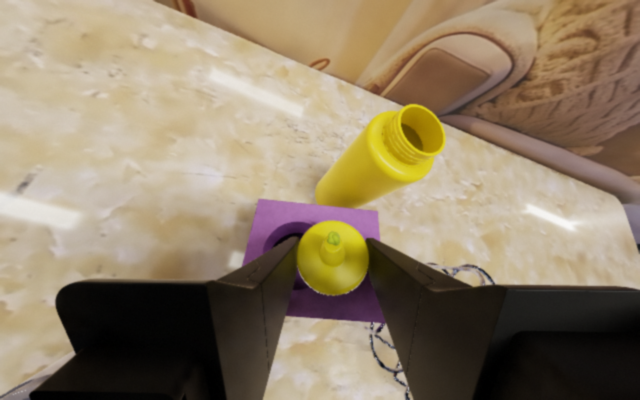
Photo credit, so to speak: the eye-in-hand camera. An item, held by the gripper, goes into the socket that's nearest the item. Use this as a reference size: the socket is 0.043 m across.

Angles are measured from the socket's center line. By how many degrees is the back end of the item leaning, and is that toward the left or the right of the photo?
8.5°, toward the left.

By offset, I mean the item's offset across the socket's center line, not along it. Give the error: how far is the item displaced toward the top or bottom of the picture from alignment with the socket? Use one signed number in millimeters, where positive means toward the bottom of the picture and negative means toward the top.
+5 mm

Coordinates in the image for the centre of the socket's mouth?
(296, 253)

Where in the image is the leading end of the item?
(332, 259)

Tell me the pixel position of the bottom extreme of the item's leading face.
(333, 296)

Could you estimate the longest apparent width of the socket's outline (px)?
70 px

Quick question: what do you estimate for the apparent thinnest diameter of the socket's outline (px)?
67 px

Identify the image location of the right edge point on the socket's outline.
(330, 253)

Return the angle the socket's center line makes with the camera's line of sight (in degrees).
12.2°

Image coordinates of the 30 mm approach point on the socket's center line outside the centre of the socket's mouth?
(296, 239)

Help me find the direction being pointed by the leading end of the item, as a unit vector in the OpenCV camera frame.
[0.05, 0.45, 0.89]

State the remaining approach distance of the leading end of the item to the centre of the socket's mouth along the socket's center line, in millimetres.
Can't tell exactly from nearly end-on: probably 4 to 17 mm. A side view would settle it.

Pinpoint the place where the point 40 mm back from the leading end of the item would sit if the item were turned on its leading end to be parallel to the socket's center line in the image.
(347, 240)

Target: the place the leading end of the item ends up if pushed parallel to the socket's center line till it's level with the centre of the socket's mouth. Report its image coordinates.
(329, 262)
